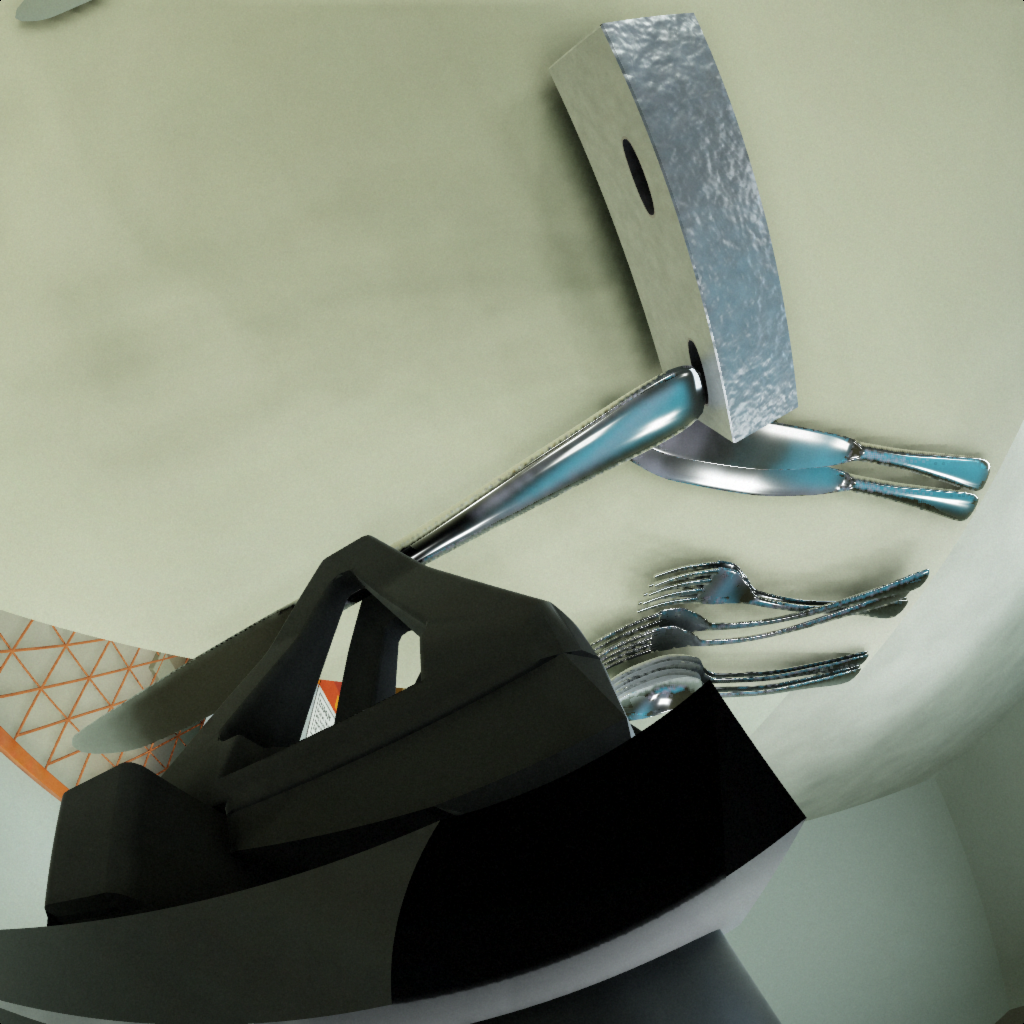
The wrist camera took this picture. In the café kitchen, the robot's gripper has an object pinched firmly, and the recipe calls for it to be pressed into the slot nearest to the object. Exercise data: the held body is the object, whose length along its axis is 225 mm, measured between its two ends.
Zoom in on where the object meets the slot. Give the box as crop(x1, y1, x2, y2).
crop(520, 280, 750, 510)
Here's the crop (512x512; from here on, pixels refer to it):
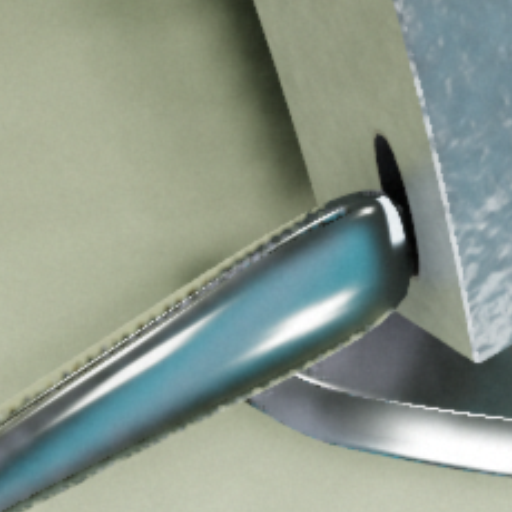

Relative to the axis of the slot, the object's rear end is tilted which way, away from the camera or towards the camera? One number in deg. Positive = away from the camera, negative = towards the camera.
-5

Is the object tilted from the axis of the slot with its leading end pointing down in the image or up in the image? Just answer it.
up

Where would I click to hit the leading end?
[405, 237]

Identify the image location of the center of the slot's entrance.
[397, 207]

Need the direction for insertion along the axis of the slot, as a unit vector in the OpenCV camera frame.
[0.88, -0.47, 0.00]

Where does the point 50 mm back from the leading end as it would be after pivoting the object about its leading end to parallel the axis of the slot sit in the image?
[47, 422]

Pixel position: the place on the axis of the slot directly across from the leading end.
[396, 207]

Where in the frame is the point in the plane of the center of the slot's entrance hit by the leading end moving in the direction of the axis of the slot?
[406, 236]

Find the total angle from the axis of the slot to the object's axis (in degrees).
6°

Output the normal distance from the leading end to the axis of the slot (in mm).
4.1 mm
